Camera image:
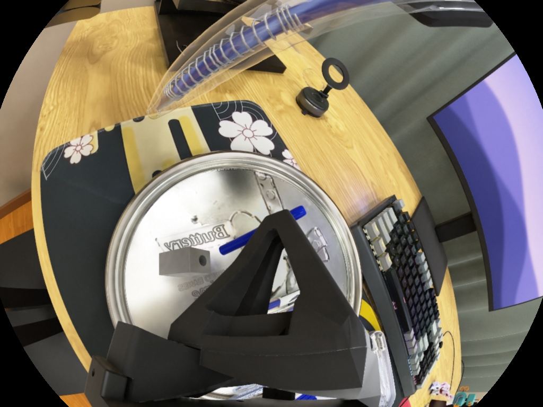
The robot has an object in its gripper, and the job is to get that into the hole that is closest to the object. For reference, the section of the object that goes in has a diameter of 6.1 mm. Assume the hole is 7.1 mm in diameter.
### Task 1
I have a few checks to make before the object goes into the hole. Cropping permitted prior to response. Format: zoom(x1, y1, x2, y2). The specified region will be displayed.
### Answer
zoom(180, 200, 280, 300)
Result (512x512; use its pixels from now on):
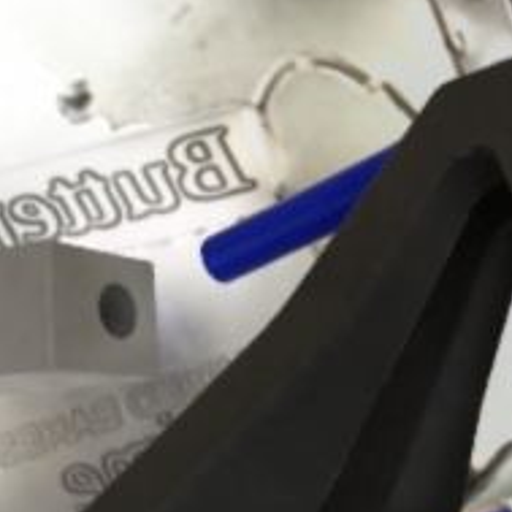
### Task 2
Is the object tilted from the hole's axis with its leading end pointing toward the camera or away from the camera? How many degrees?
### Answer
toward, 5°
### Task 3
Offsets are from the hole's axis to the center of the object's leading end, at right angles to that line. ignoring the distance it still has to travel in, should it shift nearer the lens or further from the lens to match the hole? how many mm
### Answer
nearer the lens, 3.0 mm
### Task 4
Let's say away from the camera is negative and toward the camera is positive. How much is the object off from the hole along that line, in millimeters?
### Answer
-3.0 mm
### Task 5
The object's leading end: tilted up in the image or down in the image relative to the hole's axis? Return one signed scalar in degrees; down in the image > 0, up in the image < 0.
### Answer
+12
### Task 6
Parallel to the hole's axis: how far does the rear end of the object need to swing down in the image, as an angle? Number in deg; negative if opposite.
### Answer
+12
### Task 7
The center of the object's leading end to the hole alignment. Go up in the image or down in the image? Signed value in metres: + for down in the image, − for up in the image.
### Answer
+0.0038
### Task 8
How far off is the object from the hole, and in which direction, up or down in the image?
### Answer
3.8 mm up
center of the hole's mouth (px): (118, 310)
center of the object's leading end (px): (215, 261)
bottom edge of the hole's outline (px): (124, 338)
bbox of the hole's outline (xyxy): [98, 282, 136, 338]
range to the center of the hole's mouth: 13.1 cm
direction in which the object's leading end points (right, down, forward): [-0.86, 0.46, 0.20]
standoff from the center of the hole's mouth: 0.0146 m
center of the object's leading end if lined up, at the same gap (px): (207, 295)
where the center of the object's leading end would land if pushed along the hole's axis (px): (127, 279)
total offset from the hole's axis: 0.0048 m
